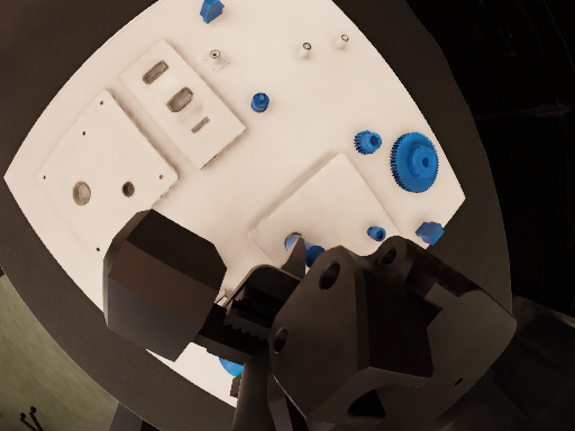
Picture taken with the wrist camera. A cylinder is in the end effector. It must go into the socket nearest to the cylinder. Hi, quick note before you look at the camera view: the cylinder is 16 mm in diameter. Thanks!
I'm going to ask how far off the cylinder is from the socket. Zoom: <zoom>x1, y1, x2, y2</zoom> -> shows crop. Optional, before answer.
<zoom>240, 180, 360, 300</zoom>
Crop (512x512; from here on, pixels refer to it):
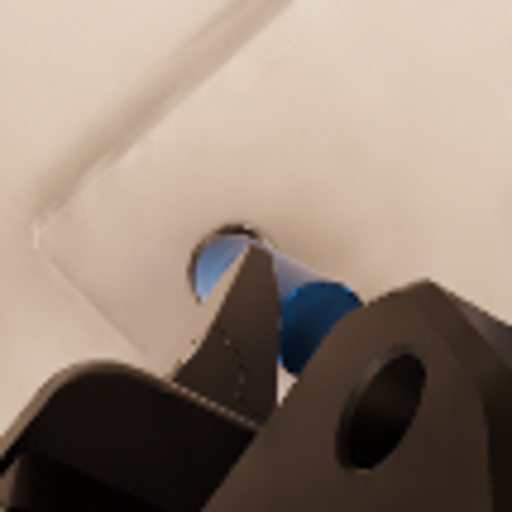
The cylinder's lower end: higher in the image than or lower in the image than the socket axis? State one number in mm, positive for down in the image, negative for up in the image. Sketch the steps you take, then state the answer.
Leading end at [233, 274], socket at [232, 269]
Gap along the axis ≈ 1.4 mm
Pushed straight in, it lands at [231, 272]
Its miss has a component of 3.0 px down in the image
Scale that way ≈ 4.94 px/mm
Offset = 3.0 / 4.94 = 0.6 mm
=> 0.6
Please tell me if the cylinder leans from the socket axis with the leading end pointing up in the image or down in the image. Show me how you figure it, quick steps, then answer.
Leading end at [233, 274]
30 mm back along its center line: [281, 306]
If it were straight, that would be at [275, 320]
The difference has a component of 13.5 px up in the image
At about 5.68 px/mm, that's 13.5 / 5.68 = 2.4 mm
Its rear end leans asin(2.4 / 30) = 5° that way, so its leading end points down in the image
=> down
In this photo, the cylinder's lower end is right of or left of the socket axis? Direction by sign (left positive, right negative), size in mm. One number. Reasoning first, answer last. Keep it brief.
Leading end at [233, 274], socket at [232, 269]
Gap along the axis ≈ 1.4 mm
Pushed straight in, it lands at [231, 272]
Its miss has a component of 1.0 px left
Scale that way ≈ 5.0 px/mm
Offset = 1.0 / 5.0 = 0.2 mm
=> 0.2
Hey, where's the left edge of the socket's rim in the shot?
[188, 272]
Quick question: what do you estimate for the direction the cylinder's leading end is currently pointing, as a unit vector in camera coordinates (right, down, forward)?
[-0.24, -0.07, 0.97]
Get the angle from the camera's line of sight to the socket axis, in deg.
20 degrees
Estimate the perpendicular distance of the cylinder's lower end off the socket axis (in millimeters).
0.6 mm
